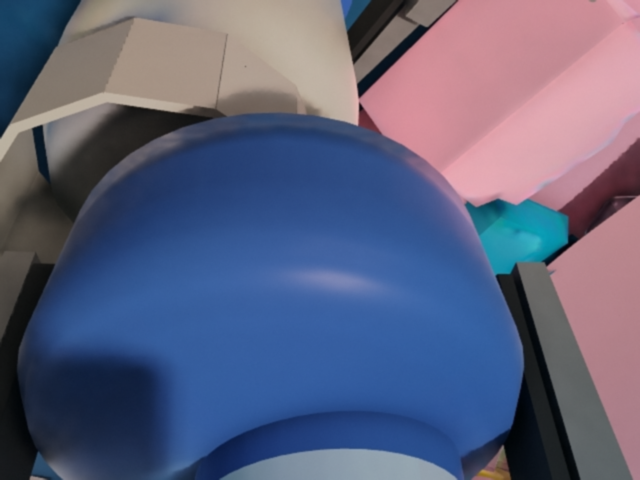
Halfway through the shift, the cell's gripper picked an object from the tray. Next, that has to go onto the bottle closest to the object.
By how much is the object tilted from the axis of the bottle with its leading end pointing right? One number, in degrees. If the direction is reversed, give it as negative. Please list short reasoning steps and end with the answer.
Leading end at [278, 289]
20 mm back along its center line: [277, 405]
If it were straight, that would be at [278, 409]
The difference has a component of 1.5 px left
At about 7.89 px/mm, that's 1.5 / 7.89 = 0.2 mm
Its rear end leans asin(0.2 / 20) = 1° that way, so its leading end points right
So: 1
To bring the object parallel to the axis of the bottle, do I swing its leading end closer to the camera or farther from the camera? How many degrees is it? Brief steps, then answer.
Leading end at [278, 289]
20 mm back along its center line: [277, 405]
If it were straight, that would be at [278, 409]
The difference has a component of 3.5 px closer to the camera
At about 4.23 px/mm, that's 3.5 / 4.23 = 0.8 mm
Its rear end leans asin(0.8 / 20) = 2° that way, so its leading end points farther from the camera
So: closer, 2°
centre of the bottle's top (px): [158, 245]
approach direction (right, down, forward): [-0.05, -0.70, 0.71]
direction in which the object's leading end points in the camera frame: [-0.05, -0.67, 0.74]
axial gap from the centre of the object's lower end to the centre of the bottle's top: 9.0 mm
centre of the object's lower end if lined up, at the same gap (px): [149, 287]
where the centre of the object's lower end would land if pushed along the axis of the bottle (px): [278, 247]
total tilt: 2°
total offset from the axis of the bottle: 19.1 mm
